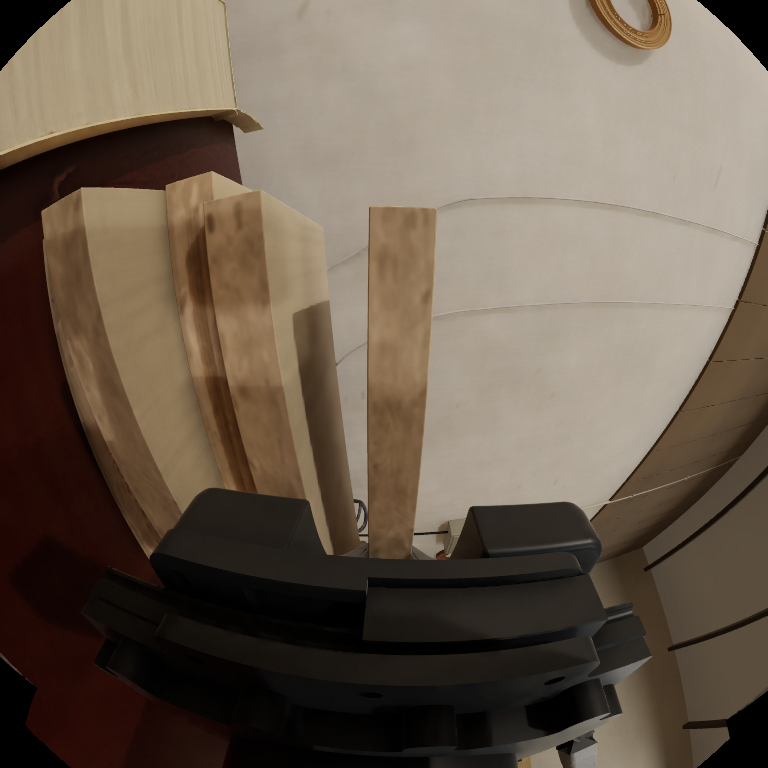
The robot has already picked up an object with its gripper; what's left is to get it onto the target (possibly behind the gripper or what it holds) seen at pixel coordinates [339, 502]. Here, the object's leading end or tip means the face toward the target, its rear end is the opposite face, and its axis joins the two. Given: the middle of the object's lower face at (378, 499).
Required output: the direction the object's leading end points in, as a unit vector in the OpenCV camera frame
[-1.00, -0.04, 0.05]

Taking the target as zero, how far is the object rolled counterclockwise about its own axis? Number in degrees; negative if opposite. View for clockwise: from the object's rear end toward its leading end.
+2

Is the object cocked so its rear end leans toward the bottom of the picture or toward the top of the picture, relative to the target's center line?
Down

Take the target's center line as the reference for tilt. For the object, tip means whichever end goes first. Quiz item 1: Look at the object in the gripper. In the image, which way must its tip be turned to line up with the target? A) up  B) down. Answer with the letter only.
B

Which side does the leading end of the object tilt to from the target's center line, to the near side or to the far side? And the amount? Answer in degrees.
Far side, 1°

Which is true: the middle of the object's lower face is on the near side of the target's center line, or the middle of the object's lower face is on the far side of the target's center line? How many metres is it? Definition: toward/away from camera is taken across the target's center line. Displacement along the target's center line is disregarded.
Hard to tell from this view: probably between 0.0060 m to the far side and 0.0220 m to the far side. I'd look again from closer, or from another side.

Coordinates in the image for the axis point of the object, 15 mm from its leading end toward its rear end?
(405, 501)

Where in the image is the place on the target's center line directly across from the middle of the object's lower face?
(377, 500)

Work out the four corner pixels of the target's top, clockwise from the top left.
(260, 187), (323, 226), (365, 577), (365, 690)

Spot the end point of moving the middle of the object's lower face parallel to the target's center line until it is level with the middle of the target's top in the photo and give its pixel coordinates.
(342, 501)
